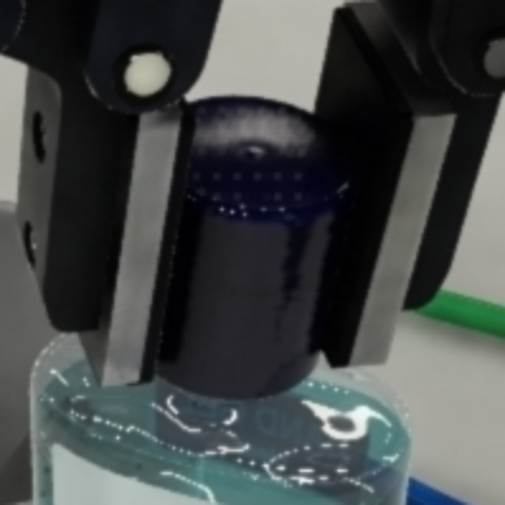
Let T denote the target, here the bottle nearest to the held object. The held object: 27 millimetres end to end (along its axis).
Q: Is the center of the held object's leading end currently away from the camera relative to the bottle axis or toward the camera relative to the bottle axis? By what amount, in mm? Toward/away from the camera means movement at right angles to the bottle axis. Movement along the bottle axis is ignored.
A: 0.2 mm toward
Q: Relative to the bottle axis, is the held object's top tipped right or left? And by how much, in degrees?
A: 5.1 degrees right
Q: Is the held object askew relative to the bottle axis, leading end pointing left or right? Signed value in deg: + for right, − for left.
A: -5.1
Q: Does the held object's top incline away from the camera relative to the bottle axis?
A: no
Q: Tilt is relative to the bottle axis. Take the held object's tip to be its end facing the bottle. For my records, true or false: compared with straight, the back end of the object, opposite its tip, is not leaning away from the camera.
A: True
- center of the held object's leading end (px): x=224, y=337
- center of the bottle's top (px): x=221, y=367
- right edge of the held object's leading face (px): x=321, y=349
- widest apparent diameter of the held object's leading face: 196 px
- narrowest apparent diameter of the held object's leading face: 122 px
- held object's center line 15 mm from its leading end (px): x=240, y=236
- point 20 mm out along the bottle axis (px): x=227, y=227
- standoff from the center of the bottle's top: 4.6 mm
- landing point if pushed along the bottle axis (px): x=222, y=368
